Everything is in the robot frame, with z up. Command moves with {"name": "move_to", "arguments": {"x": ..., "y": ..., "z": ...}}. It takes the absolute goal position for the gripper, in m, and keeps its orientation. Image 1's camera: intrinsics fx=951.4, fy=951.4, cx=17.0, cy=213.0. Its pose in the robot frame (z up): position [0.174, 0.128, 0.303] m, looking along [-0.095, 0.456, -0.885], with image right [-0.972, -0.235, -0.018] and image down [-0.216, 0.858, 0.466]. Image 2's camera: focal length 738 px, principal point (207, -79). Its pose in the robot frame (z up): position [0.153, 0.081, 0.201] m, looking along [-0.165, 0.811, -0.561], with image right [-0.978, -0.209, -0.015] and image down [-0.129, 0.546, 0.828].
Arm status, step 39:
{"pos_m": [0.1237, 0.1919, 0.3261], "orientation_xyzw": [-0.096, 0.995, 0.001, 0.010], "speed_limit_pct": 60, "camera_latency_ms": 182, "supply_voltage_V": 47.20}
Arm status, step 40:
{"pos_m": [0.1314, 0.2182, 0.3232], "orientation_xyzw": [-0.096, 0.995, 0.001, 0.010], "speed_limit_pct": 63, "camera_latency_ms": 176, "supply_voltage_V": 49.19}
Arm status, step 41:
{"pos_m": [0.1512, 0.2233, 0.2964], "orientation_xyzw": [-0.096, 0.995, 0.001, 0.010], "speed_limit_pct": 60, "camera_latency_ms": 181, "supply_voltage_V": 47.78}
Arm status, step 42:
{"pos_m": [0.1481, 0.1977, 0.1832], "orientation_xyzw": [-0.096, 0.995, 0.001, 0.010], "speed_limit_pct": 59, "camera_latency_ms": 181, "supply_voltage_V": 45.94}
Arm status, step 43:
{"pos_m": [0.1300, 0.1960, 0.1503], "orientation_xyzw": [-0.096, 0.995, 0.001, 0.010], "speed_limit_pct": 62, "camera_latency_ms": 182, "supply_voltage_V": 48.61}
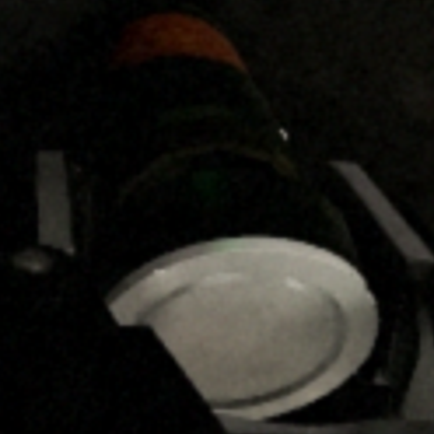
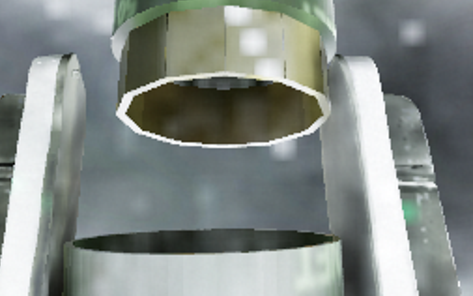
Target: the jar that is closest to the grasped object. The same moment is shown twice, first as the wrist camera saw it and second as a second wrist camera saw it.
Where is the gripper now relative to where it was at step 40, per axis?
[-0.0014, -0.0222, -0.1729]
